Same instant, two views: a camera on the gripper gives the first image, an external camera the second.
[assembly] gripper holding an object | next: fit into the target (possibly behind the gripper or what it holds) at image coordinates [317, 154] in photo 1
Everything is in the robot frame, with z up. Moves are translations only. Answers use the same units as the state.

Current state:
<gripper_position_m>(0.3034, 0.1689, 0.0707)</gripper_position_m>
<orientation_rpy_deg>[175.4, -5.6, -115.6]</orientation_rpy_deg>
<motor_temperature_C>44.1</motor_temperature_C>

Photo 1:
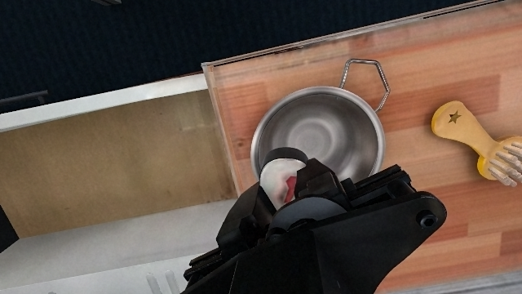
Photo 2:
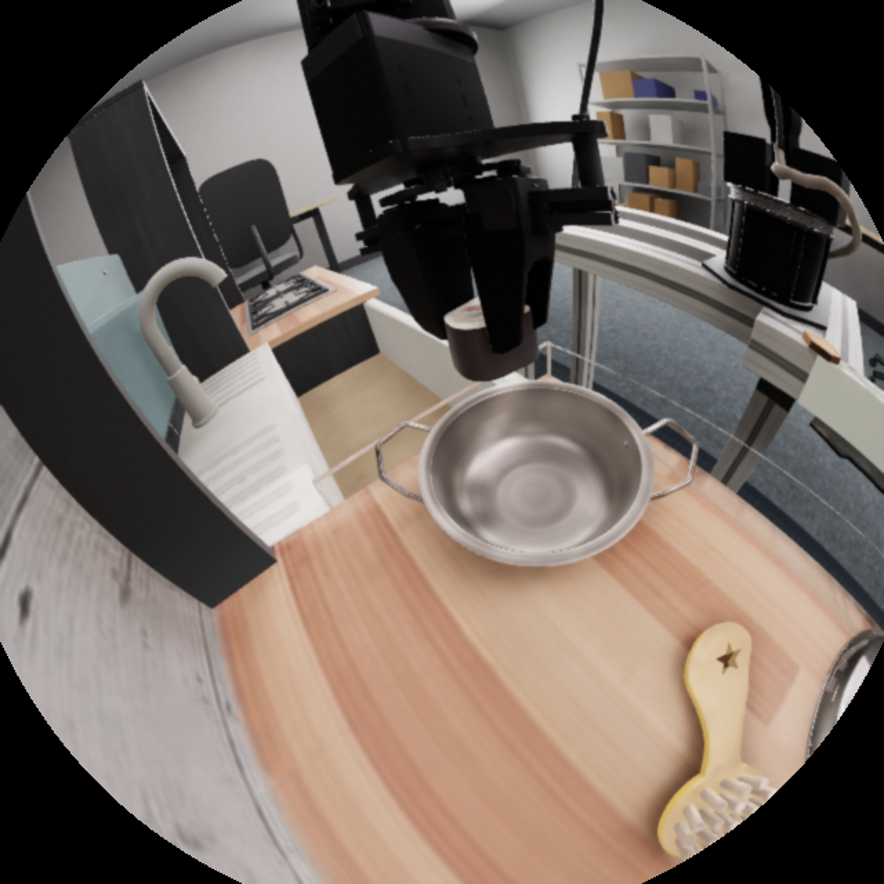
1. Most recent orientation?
[175.4, -5.6, -115.6]

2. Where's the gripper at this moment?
(0.3034, 0.1689, 0.0707)
